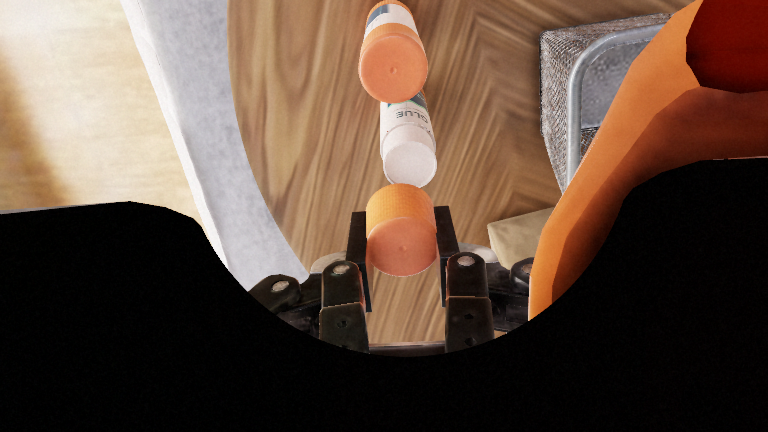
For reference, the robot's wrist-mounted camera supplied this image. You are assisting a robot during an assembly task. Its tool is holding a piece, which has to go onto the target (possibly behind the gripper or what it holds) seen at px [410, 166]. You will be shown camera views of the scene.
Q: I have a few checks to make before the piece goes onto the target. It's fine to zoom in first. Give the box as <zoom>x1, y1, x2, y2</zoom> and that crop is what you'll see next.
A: <zoom>310, 110, 490, 290</zoom>
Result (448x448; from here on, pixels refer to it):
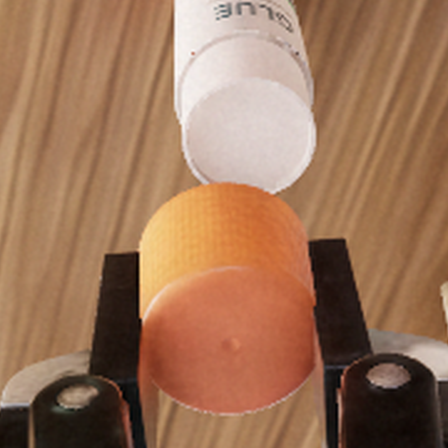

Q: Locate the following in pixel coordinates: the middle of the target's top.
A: (248,140)

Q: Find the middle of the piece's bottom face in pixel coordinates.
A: (224,257)

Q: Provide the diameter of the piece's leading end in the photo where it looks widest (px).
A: 171

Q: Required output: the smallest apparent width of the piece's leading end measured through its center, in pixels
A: 145

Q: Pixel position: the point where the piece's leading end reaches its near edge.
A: (216,181)

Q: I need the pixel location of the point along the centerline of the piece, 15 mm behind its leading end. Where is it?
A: (227,309)

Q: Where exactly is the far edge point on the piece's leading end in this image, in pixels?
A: (231,327)

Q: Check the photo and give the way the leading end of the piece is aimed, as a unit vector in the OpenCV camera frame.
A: [-0.01, -0.52, 0.85]

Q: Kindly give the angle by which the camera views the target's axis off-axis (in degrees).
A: 25.3

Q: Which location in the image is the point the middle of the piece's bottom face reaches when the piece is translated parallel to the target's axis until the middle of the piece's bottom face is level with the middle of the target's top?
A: (219,178)

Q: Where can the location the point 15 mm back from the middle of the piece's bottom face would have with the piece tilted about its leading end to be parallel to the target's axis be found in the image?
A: (227,308)

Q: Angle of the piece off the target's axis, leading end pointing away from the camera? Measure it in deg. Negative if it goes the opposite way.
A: -0.5

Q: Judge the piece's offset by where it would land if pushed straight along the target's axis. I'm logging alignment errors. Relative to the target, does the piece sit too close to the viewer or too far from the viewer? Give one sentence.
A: It sits too far from the viewer.

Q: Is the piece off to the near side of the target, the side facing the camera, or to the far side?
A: far
